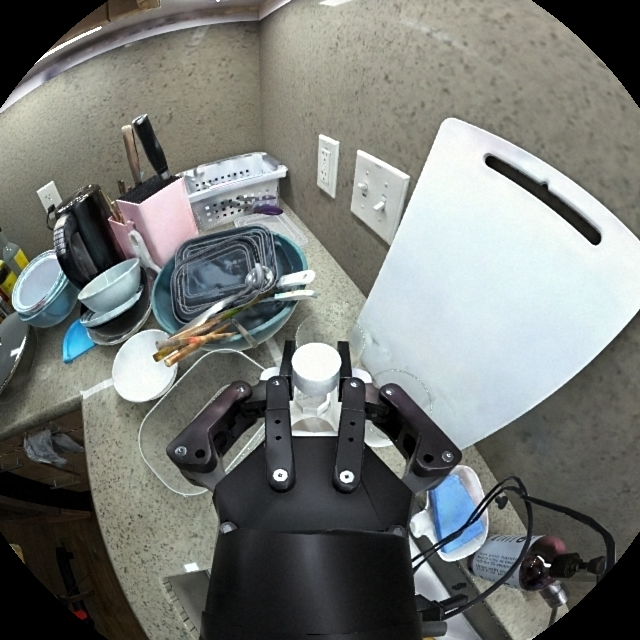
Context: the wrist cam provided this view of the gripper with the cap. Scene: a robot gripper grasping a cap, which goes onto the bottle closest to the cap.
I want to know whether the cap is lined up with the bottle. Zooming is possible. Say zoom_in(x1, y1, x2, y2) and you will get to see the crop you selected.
zoom_in(250, 330, 350, 430)
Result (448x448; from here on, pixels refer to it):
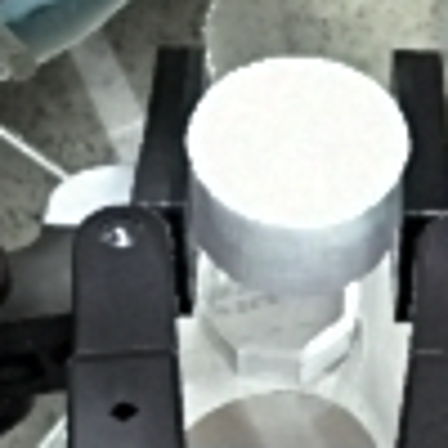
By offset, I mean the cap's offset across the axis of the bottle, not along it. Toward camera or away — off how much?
7.6 mm away from the camera.
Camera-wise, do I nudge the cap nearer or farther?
nearer
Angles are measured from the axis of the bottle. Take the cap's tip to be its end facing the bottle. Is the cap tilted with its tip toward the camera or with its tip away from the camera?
It's tilted 11° with its tip toward the camera.
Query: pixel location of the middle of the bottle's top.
(279, 284)
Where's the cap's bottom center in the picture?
(295, 209)
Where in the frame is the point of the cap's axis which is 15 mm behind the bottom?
(297, 145)
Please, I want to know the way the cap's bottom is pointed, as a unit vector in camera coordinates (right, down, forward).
[-0.03, 0.74, 0.67]
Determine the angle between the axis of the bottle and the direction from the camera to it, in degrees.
21°
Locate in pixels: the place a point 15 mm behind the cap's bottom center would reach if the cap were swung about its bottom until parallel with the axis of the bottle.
(298, 162)
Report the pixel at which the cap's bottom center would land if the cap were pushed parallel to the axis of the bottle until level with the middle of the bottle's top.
(294, 238)
